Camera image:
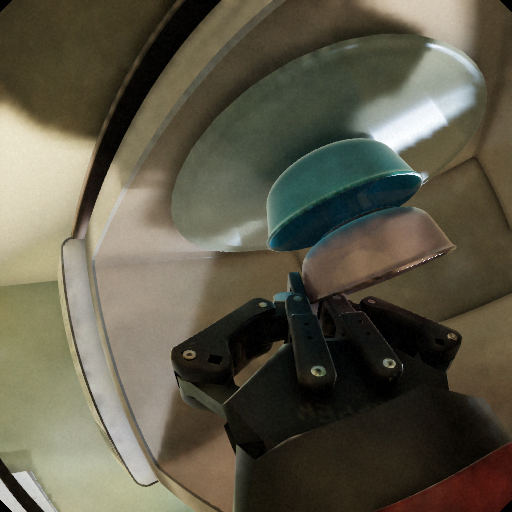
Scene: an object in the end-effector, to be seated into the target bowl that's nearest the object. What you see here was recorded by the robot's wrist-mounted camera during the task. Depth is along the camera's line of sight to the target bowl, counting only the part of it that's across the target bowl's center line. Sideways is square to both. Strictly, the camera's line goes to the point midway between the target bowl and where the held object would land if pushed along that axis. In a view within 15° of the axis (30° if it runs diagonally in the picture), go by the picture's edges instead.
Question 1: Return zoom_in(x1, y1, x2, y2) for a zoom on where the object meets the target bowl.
zoom_in(230, 100, 500, 370)
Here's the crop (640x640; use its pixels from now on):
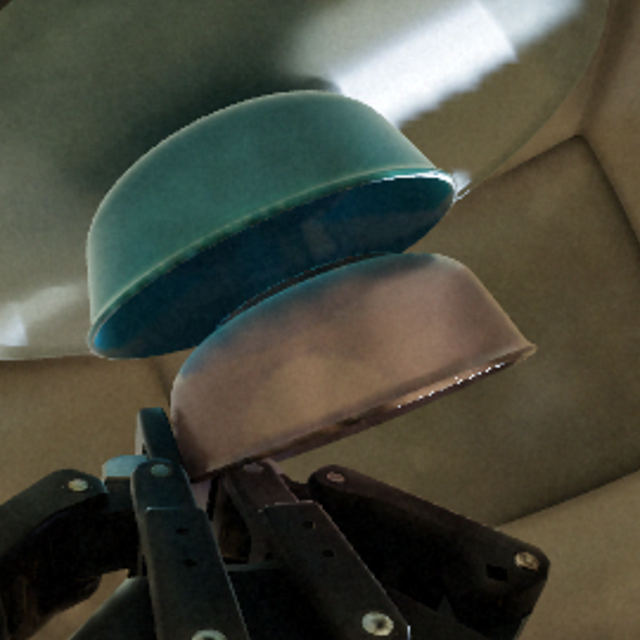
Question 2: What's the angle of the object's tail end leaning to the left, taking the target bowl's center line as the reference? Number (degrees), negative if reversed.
+1
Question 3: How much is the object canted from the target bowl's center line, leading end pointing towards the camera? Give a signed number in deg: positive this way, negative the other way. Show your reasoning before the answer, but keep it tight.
If it were straight, the object would be seen about 80° from end-on
It's seen about 76° from end-on
Its tail end leans 80 - 76 = 4° nearer to the camera, so its leading end points further from the camera
Answer: -4
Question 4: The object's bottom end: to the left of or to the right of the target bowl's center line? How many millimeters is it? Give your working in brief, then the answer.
Leading end at x=308, y=303, target bowl at x=279, y=281
Gap along the axis ≈ 7.1 mm
Pushed straight in, it lands at x=299, y=282
Its miss has a component of 17.9 px to the right
Scale that way ≈ 3.29 px/mm
Offset = 17.9 / 3.29 = 5.4 mm
Answer: right, 5.4 mm
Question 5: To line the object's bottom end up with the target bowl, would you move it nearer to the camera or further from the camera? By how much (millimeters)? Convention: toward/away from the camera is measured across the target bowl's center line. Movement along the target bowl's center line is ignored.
Unclear from this view: somewhere between 17.0 mm nearer and 4.0 mm nearer. A closer look or another angle would help.
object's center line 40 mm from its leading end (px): x=356, y=427
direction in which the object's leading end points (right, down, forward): [-0.27, -0.92, 0.28]
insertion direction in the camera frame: [-0.32, -0.92, 0.22]
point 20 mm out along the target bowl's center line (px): x=306, y=345
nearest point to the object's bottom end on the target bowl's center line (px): x=289, y=304
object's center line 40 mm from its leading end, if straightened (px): x=358, y=427
